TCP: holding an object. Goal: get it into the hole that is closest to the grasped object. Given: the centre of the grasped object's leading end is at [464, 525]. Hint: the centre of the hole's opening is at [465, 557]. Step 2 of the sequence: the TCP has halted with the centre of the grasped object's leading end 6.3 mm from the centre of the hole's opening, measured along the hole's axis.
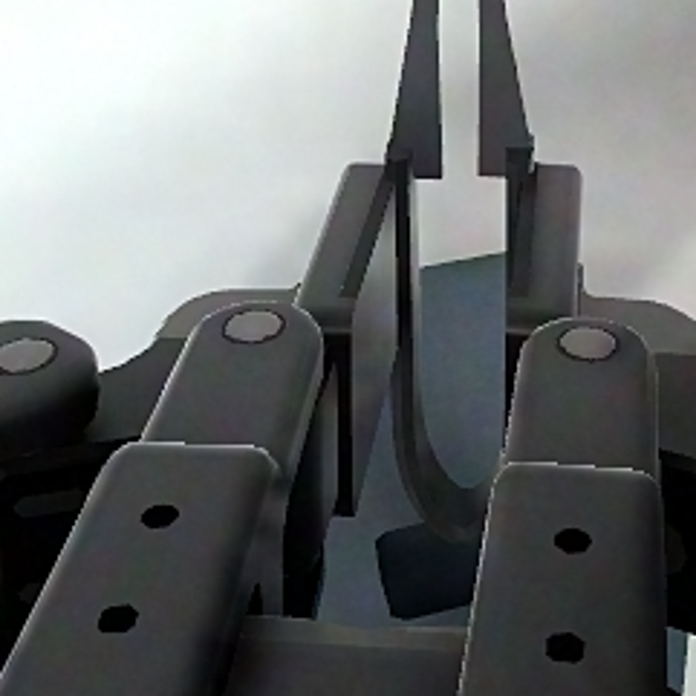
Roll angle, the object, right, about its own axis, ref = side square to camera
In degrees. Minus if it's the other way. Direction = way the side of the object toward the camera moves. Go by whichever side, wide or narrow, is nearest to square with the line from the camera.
-6
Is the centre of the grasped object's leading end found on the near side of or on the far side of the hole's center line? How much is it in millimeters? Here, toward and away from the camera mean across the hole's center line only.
0.3 mm to the near side
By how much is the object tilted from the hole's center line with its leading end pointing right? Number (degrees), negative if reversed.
0
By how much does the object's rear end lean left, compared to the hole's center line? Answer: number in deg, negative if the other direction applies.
0
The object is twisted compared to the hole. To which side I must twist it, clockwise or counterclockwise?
Counterclockwise
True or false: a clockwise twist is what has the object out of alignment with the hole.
True
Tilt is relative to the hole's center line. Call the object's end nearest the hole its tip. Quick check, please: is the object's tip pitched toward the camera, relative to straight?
Yes
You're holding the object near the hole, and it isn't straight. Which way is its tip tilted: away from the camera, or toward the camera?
toward
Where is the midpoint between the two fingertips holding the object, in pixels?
[463, 241]
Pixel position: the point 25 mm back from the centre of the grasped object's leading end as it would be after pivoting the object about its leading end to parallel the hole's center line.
[463, 378]
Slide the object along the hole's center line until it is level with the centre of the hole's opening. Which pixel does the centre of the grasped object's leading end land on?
[464, 559]
